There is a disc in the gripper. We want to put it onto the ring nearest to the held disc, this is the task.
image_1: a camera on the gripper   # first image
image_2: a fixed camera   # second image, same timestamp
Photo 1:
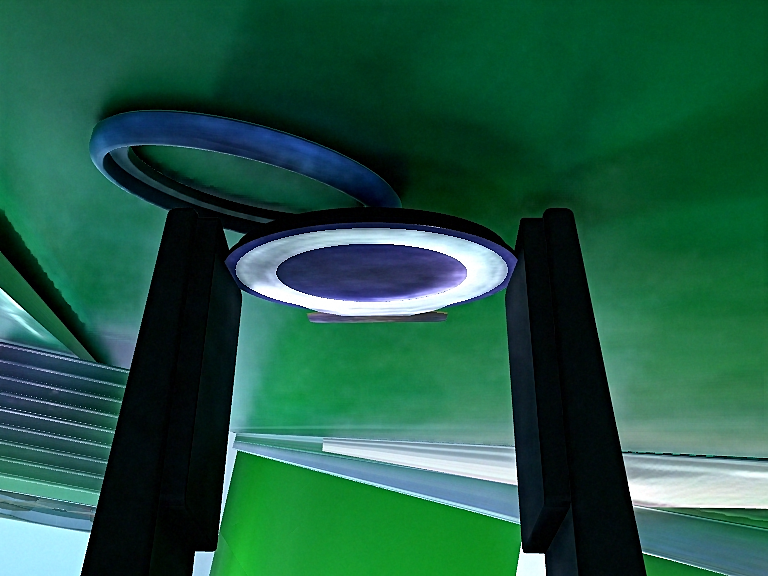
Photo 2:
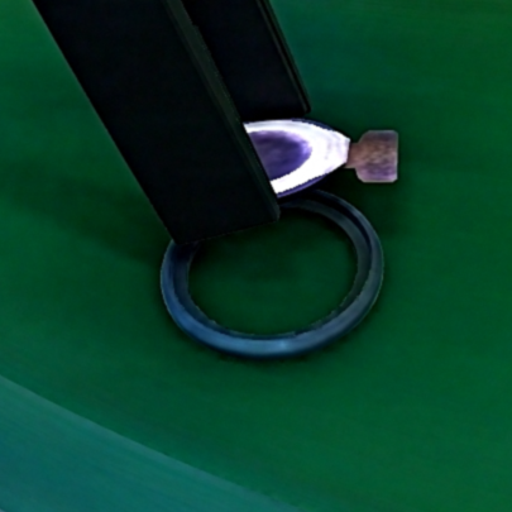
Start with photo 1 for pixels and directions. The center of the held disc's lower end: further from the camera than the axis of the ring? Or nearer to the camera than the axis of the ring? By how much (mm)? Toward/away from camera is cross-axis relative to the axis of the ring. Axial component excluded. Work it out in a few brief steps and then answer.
Photo 1: leading end at [373, 271], ring at [244, 201]
Photo 2: leading end at [282, 164], ring at [269, 256]
Let g be the gap along the axis, d the offset away from photo 1's camera, and s the offset to the right in photo 1
s ≈ 22.2 mm
In photo 1 it looks 5.8 mm out along the axis: 0.97 g + 0.25 d - 0.02 s = 5.8
In photo 2 it looks 6.2 mm across the axis (right is positive): 0.91 d + 0.42 s = 6.2
Solving: g = 7.3 mm, d = -3.4 mm
Answer: nearer, 3.4 mm
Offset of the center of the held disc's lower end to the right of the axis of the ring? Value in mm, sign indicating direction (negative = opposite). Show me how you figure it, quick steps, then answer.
Leading end at [373, 271], ring at [244, 201]
Gap along the axis ≈ 7.4 mm
Pushed straight on, it lands at [382, 227]
Its miss has a component of 140.5 px to the right
Scale that way ≈ 6.32 px/mm
Offset = 140.5 / 6.32 = 22.2 mm
Answer: +22.2
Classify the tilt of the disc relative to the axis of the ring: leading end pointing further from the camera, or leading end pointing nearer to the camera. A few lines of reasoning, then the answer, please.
If it were straight, the disc would be seen about 78° from end-on
It's seen about 72° from end-on
Its tail end leans 78 - 72 = 6° nearer to the camera, so its leading end points further from the camera
Answer: further
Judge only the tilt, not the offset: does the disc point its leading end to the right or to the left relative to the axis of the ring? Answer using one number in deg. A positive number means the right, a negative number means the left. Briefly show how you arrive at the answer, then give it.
Leading end at [373, 271]
10 mm back along its center line: [373, 333]
If it were straight, that would be at [360, 333]
The difference has a component of 11.8 px to the right
At about 6.47 px/mm, that's 11.8 / 6.47 = 1.8 mm
Its tail end leans asin(1.8 / 10) = 10° that way, so its leading end points to the left
Answer: -10
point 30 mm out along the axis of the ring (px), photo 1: [200, 386]
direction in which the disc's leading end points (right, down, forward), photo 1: [0.00, -0.96, 0.29]
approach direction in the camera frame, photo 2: [0.15, 0.79, 0.59]
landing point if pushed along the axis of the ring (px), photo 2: [285, 188]
